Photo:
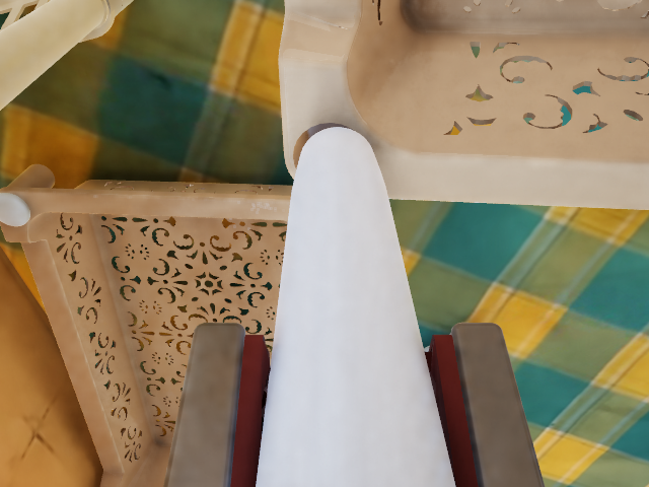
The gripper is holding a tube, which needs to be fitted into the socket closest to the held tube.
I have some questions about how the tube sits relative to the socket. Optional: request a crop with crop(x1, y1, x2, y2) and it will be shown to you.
crop(140, 70, 470, 400)
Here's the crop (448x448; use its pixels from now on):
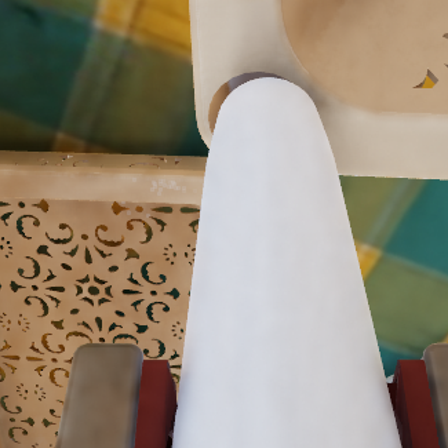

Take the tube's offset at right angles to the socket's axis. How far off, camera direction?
2.5 mm too close to the camera.

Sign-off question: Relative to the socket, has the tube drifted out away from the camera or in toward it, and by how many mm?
In toward the camera, 2.5 mm

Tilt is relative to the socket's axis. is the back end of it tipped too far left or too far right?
right

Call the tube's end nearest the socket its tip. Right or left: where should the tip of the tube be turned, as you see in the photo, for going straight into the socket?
right

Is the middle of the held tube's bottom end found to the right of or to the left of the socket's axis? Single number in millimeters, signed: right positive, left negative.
1.3

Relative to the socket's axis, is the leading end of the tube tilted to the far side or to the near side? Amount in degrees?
far side, 9°

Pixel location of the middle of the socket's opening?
[260, 120]

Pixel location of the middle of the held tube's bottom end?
[268, 126]

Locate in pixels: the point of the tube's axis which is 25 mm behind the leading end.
[272, 199]

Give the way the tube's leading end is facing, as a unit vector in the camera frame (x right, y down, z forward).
[0.00, -0.46, 0.89]

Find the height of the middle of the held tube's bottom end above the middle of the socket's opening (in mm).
6.1 mm

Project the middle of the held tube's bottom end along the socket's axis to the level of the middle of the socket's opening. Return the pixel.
[271, 107]

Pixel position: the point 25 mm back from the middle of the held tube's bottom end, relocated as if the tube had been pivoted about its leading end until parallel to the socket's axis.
[250, 223]

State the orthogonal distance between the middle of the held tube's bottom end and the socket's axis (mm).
2.8 mm
